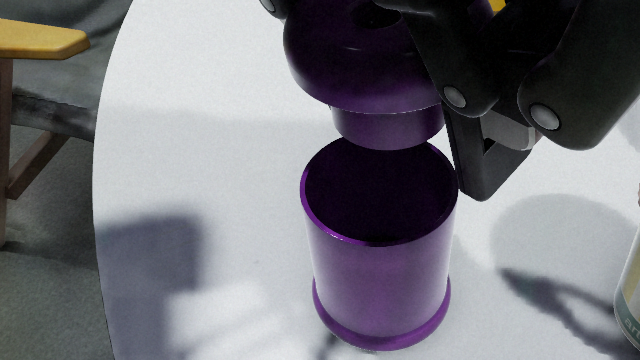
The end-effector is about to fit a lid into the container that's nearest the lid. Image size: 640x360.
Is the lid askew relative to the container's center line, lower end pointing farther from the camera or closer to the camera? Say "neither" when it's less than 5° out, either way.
neither
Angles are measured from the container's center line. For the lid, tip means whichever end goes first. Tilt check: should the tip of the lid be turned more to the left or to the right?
left
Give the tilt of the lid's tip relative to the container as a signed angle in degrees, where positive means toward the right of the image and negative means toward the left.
+2°
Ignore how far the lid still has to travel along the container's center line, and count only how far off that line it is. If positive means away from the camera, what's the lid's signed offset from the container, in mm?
+5.9 mm
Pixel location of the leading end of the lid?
(389, 110)
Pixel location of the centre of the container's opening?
(377, 182)
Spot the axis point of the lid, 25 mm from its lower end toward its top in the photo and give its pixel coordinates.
(386, 21)
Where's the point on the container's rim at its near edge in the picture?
(378, 242)
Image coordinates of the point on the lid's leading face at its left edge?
(332, 112)
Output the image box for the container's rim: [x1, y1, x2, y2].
[305, 133, 452, 241]
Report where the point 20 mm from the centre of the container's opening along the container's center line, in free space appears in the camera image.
(376, 127)
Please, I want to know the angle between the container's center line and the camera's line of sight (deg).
43°
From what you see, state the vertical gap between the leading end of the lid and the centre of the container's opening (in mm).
20.3 mm
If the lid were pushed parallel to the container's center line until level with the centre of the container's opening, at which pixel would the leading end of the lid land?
(389, 166)
